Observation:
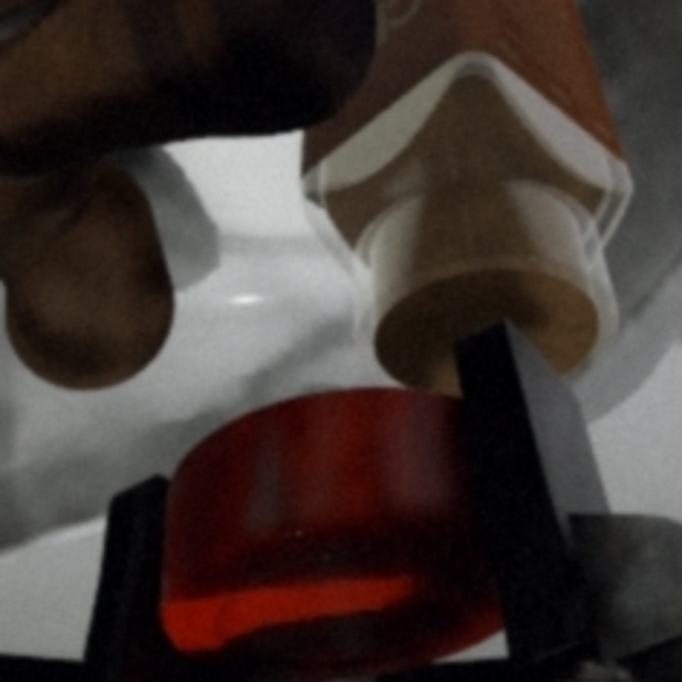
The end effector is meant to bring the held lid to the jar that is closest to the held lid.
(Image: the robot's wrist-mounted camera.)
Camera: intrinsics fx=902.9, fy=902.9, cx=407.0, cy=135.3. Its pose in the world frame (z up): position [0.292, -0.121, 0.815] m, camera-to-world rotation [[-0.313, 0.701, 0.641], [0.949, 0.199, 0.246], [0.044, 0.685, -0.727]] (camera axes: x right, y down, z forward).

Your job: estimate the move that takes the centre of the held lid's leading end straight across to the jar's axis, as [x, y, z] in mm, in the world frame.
[-5.4, 19.0, 0.0]
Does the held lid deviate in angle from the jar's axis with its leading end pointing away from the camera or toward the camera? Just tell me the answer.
Away
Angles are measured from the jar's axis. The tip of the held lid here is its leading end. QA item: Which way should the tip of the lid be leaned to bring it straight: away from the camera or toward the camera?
The tip should be leaned 2° toward the camera.
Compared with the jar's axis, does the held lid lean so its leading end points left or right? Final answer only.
Left
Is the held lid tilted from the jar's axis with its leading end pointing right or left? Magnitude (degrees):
Left, 5°
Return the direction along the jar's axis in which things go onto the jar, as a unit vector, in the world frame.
[0.00, 0.00, -1.00]
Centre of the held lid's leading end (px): (348, 486)
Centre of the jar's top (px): (486, 341)
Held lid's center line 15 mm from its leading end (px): (358, 612)
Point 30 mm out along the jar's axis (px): (514, 555)
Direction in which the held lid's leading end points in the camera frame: [-0.12, -0.66, 0.74]
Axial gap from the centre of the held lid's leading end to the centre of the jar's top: 21.0 mm
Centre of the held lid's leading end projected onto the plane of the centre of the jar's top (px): (348, 343)
